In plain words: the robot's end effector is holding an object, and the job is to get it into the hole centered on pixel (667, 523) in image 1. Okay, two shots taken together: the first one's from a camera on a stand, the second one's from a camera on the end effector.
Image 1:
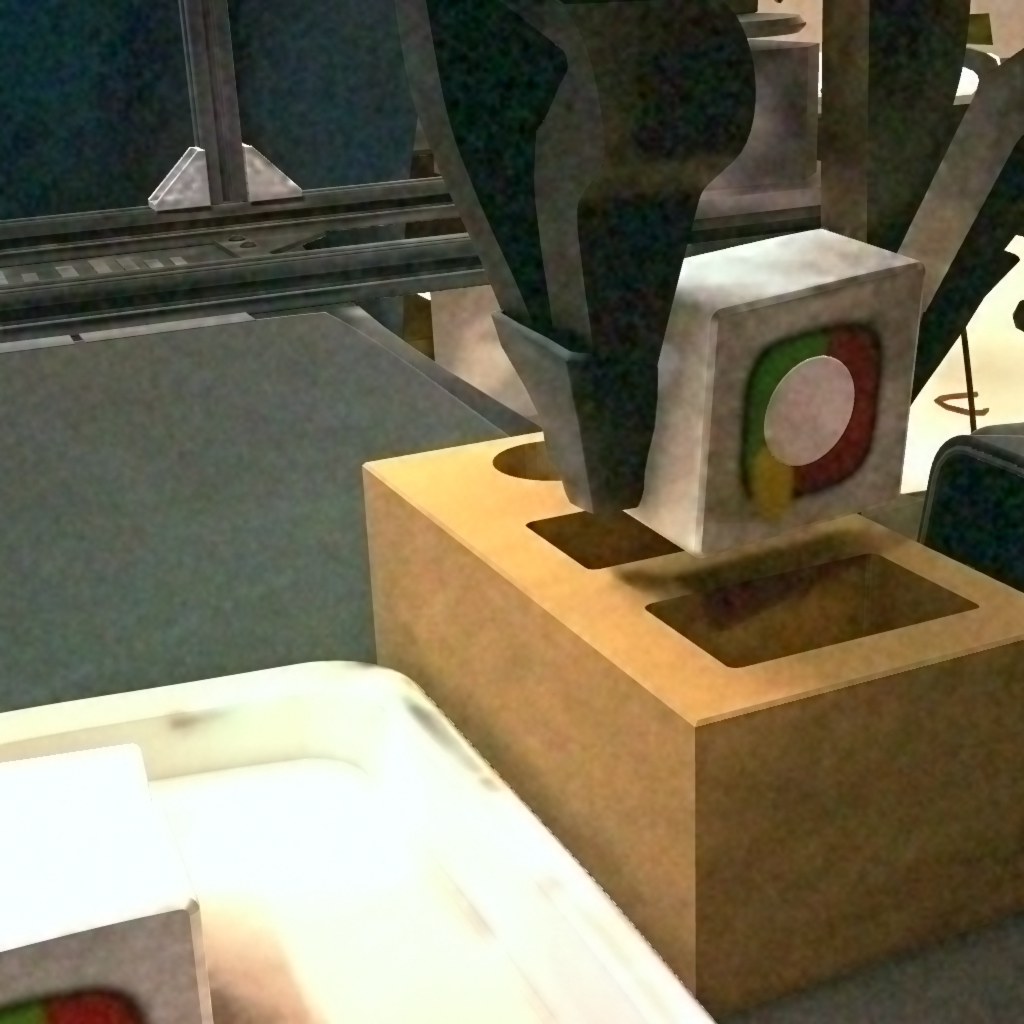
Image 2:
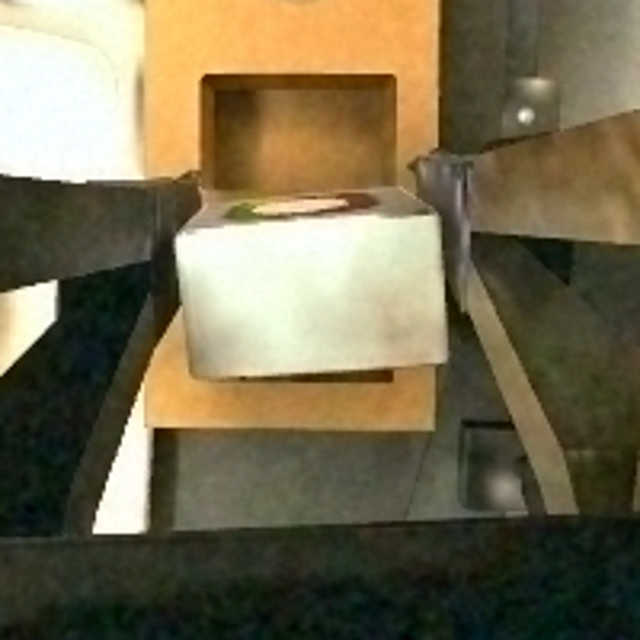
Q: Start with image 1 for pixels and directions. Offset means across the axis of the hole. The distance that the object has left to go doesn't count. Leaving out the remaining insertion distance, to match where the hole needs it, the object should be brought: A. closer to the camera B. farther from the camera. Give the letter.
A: B
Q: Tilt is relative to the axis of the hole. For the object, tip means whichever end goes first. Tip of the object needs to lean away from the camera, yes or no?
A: No
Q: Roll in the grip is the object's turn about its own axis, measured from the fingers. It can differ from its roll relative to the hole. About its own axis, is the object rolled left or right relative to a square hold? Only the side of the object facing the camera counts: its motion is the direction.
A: Right
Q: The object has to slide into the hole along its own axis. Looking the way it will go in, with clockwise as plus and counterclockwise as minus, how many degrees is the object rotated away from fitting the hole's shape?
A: -5.5°
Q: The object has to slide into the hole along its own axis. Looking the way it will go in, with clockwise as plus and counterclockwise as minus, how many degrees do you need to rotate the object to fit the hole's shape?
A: +5.5°
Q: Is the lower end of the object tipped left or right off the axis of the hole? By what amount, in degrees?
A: Left, 2.4 degrees
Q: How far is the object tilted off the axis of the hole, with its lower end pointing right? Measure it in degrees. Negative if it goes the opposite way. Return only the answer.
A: -2.4
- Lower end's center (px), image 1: (756, 505)
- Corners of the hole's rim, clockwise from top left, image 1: (521, 523), (733, 481), (815, 522), (590, 571)
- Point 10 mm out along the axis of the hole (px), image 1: (666, 463)
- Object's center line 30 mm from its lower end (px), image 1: (768, 308)
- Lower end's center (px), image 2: (307, 248)
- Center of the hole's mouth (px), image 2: (298, 133)
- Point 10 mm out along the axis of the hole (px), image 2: (298, 129)
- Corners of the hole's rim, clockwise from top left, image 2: (200, 72), (397, 73), (395, 193), (199, 191)
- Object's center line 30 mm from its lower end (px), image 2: (308, 288)
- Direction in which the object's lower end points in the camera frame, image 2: [0.02, -0.13, 0.99]
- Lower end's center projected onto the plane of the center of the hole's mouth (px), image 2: (306, 244)
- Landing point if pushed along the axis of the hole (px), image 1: (755, 565)
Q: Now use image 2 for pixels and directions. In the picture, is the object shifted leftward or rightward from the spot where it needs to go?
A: It's shifted rightward.
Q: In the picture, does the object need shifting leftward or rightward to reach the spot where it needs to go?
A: It needs shifting leftward.
